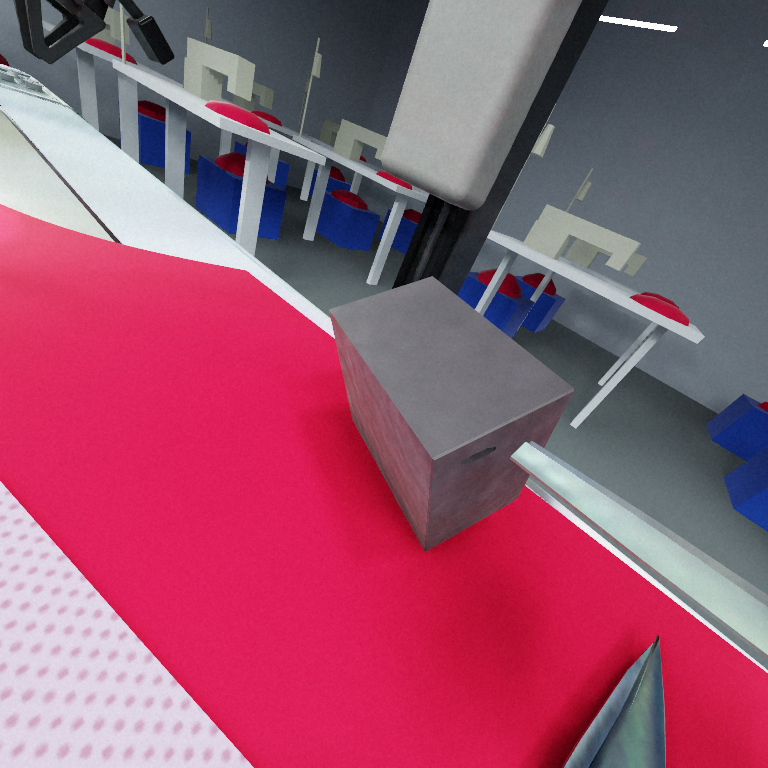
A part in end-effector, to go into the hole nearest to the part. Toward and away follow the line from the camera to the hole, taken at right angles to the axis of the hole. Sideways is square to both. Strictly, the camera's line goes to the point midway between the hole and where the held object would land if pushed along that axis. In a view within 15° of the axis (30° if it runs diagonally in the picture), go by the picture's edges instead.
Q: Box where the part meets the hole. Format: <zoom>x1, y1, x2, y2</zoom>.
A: <zoom>370, 360, 680, 670</zoom>
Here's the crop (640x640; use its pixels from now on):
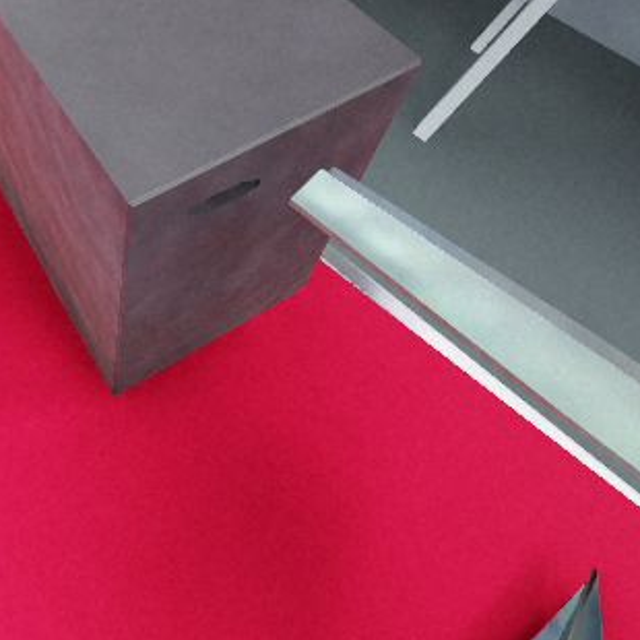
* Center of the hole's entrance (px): (224, 197)
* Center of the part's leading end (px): (309, 183)
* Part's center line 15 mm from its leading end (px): (459, 290)
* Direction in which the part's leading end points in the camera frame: [-0.66, -0.52, 0.54]
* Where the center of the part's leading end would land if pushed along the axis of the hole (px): (268, 140)
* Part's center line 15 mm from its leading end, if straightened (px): (432, 315)
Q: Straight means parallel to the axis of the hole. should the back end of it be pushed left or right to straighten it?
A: left
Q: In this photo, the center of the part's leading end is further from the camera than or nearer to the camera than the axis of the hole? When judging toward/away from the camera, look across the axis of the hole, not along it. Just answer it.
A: Nearer
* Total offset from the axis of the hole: 0.0090 m
